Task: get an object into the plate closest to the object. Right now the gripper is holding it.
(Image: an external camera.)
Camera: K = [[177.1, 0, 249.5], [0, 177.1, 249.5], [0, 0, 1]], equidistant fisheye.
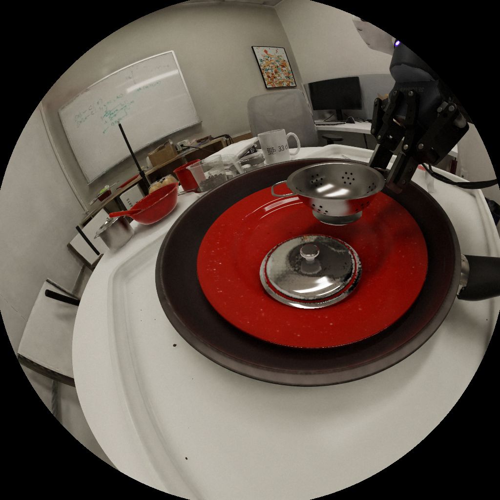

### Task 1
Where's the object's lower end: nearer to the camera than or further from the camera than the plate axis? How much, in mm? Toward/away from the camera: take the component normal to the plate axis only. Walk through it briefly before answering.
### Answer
Leading end at [337, 210], plate at [310, 222]
Gap along the axis ≈ 6.7 mm
Pushed straight in, it lands at [337, 215]
Its miss has a component of 7.2 px further from the camera
Scale that way ≈ 0.51 px/mm
Offset = 7.2 / 0.51 = 14.1 mm
So: Further, 14.1 mm
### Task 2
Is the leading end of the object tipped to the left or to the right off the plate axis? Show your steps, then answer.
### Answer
Leading end at [337, 210]
30 mm back along its center line: [335, 185]
If it were straight, that would be at [336, 185]
The difference has a component of 1.0 px to the left
At about 0.96 px/mm, that's 1.0 / 0.96 = 1.0 mm
Its tail end leans asin(1.0 / 30) = 2° that way, so its leading end points to the right
So: Right
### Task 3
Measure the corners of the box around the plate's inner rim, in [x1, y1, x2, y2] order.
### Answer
[200, 179, 424, 342]
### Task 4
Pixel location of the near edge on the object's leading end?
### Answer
[339, 225]
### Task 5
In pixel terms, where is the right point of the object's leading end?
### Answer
[361, 209]
